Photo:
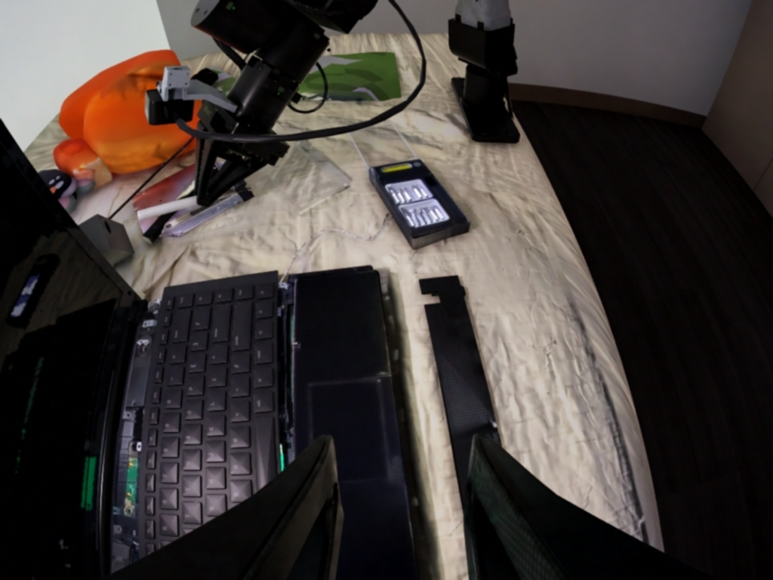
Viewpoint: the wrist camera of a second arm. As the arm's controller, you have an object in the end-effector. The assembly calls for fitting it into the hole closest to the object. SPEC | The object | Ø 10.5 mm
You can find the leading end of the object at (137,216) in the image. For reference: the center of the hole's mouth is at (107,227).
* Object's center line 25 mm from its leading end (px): (160,209)
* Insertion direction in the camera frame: [-0.84, 0.44, -0.30]
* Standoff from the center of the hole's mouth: 36 mm
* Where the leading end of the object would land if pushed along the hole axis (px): (108,232)
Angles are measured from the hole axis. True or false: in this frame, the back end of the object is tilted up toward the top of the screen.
False
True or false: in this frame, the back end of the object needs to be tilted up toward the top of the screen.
True
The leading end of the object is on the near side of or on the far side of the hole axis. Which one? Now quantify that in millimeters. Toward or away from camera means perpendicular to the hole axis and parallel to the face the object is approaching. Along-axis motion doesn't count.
Hard to tell from this view: probably between 10 mm to the near side and 7 mm to the far side. I'd look again from closer, or from another side.
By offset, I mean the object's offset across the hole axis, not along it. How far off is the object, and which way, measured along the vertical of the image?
5 mm toward the bottom
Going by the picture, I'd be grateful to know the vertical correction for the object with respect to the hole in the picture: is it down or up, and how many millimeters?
Up, 5 mm
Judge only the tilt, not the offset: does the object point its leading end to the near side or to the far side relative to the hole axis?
Near side
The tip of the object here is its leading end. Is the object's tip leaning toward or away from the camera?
It's leaning toward the camera.
